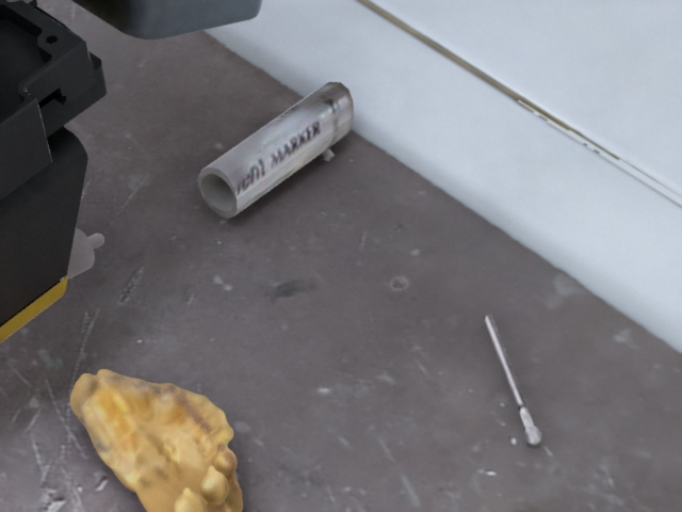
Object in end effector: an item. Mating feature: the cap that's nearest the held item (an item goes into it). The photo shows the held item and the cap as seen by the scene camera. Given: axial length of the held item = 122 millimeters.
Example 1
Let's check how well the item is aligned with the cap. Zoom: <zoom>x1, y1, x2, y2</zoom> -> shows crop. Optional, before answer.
<zoom>20, 60, 290, 330</zoom>
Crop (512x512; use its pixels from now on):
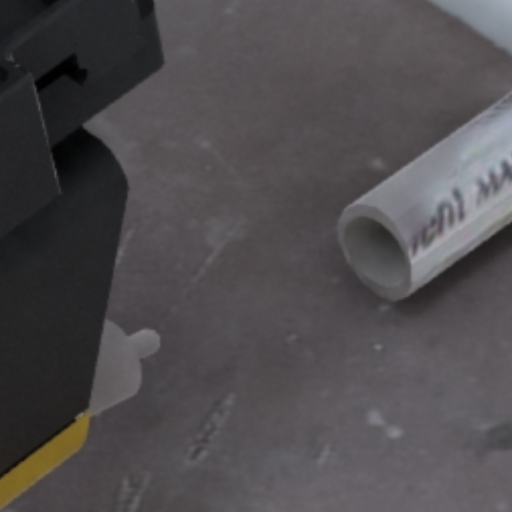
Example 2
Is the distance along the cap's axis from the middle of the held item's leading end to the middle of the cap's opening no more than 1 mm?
no
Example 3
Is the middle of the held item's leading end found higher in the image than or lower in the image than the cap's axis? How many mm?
higher, 7 mm
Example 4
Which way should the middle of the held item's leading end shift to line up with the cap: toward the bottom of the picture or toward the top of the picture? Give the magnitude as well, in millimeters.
down, 7 mm
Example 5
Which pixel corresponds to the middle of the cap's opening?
(375, 251)
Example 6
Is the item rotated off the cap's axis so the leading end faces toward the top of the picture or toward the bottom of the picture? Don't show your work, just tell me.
down
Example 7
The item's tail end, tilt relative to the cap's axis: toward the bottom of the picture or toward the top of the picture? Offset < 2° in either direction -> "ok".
up
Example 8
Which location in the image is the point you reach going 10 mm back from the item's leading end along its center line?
(99, 364)
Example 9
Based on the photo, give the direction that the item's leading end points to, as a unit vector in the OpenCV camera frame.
[0.68, -0.36, 0.64]
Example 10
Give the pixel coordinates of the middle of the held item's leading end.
(157, 336)
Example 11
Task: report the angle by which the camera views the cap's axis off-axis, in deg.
62°
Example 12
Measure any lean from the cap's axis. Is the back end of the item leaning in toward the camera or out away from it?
toward
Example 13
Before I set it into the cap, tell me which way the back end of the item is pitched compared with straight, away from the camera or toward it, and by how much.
Toward the camera by 10°
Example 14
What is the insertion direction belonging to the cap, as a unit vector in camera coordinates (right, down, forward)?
[0.70, -0.52, 0.49]
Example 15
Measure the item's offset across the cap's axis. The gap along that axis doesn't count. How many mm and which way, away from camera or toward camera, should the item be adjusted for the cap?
3 mm away from the camera.
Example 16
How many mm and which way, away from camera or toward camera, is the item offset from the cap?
3 mm toward the camera.
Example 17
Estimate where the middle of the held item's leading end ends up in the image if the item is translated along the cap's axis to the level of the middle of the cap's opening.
(353, 200)
